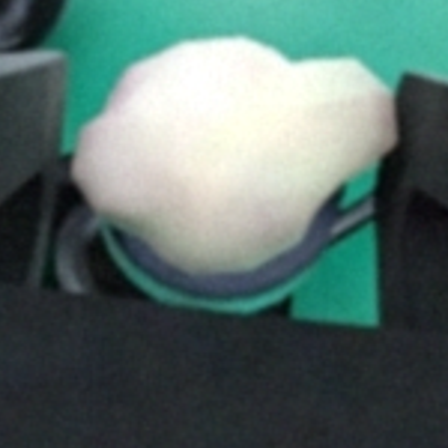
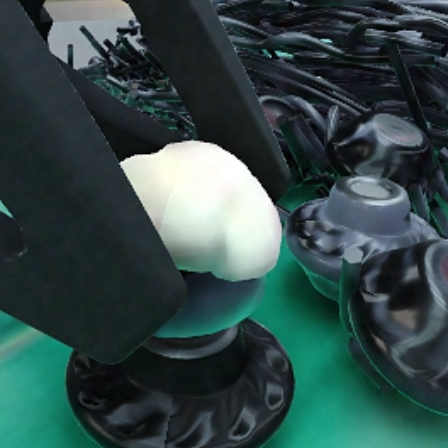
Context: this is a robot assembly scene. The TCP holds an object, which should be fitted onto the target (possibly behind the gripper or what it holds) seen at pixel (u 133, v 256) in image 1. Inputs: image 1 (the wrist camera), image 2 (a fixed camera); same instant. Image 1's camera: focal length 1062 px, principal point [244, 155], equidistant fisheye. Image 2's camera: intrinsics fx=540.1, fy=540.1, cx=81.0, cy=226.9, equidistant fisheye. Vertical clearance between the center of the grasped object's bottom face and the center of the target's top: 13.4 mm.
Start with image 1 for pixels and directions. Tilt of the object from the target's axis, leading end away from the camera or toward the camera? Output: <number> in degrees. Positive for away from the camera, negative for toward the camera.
1
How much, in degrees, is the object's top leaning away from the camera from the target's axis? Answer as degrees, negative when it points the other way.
-1
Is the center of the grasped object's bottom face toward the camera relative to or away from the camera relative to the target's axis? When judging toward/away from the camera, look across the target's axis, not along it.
Away
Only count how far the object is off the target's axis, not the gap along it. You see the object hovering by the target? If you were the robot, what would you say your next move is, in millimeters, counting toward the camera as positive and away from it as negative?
+3 mm
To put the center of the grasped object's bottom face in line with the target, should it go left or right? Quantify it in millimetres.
Left, 8 mm
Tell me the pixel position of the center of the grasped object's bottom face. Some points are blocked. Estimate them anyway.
[216, 200]
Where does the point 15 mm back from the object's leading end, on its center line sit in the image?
[231, 138]
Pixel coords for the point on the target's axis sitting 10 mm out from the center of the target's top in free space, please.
[135, 223]
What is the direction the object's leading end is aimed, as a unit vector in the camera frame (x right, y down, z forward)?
[-0.11, 0.41, 0.90]
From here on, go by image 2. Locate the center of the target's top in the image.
[183, 318]
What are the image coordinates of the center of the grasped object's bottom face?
[173, 279]
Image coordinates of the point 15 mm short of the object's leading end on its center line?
[174, 177]
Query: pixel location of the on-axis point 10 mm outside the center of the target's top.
[186, 267]
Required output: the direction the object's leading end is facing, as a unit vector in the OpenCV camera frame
[0.08, 0.88, 0.46]
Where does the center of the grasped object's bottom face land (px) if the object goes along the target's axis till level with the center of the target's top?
[171, 352]
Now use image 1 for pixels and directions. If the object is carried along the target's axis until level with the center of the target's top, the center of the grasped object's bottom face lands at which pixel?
[205, 244]
